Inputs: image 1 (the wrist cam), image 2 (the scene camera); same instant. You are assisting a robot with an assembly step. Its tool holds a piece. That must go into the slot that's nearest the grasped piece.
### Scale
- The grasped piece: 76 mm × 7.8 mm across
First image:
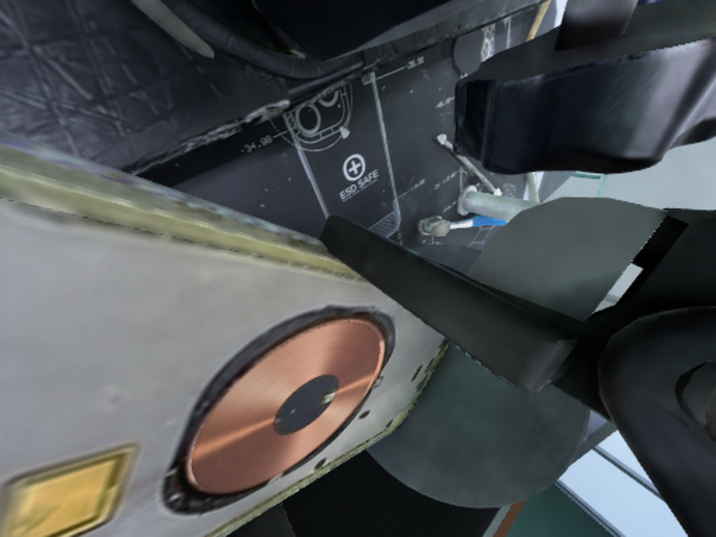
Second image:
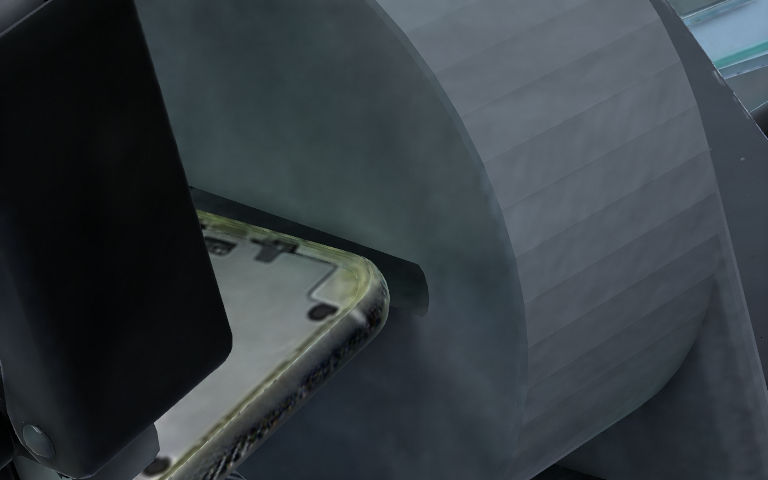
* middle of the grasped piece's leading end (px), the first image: (431, 360)
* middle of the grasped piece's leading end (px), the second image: (250, 233)
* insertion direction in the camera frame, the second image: [0.70, -0.37, 0.60]
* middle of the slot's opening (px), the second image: (268, 237)
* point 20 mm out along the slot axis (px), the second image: (181, 281)
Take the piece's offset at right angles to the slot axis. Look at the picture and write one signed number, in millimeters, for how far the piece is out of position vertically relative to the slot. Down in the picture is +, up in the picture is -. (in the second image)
-2 mm
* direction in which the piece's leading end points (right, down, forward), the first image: [0.65, 0.17, 0.74]
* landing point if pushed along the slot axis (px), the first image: (432, 359)
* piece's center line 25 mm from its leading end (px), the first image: (405, 367)
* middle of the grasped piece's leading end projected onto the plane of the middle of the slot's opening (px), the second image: (261, 227)
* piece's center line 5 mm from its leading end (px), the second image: (231, 249)
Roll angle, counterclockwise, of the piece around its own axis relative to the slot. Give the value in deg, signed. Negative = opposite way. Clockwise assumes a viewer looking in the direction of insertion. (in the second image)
-0.6
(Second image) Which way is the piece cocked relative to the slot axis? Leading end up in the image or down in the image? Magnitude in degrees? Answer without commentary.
11.8° up
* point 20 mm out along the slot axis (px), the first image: (417, 368)
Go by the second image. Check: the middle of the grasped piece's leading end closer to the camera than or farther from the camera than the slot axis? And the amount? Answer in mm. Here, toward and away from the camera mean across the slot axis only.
1 mm farther
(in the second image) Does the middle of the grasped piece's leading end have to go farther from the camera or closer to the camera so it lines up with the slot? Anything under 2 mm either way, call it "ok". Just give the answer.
ok
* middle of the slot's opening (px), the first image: (428, 360)
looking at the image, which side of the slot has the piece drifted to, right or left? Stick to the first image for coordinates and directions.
right
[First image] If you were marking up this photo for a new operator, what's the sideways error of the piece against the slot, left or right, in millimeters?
Right, 2 mm
